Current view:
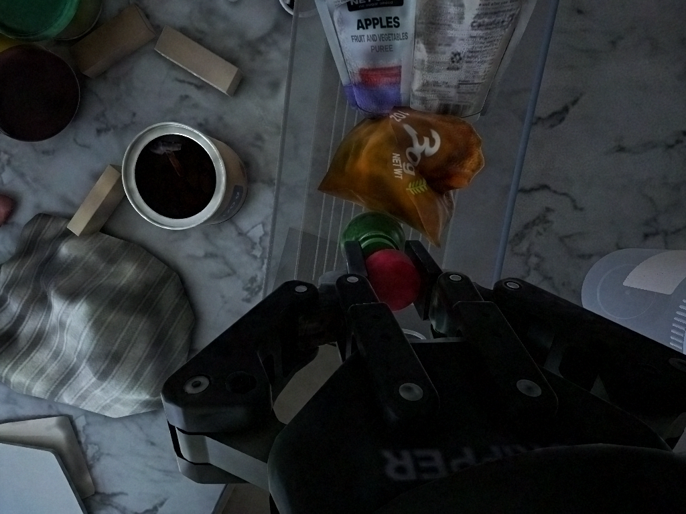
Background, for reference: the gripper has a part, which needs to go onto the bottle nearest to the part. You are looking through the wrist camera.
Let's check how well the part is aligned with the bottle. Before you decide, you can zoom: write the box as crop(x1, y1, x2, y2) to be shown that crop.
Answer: crop(330, 220, 430, 320)
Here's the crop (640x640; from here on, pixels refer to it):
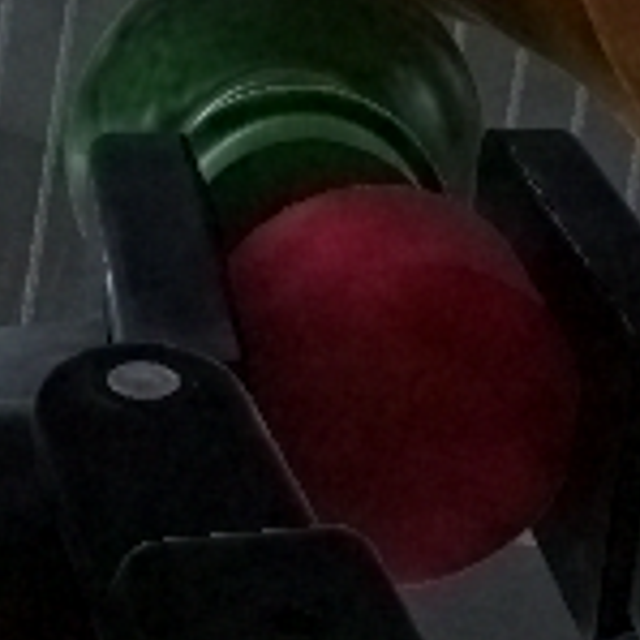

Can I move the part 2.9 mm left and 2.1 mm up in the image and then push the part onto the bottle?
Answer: Not yet. Swing the part's rear end 9° left and 17° up in the image, pivoting on its leading end. Then make that move, and guide it straight on.
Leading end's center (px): [361, 341]
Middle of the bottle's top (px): [309, 277]
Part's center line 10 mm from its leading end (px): [393, 411]
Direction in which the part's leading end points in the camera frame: [-0.10, -0.42, 0.90]
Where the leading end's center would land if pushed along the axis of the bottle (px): [347, 304]
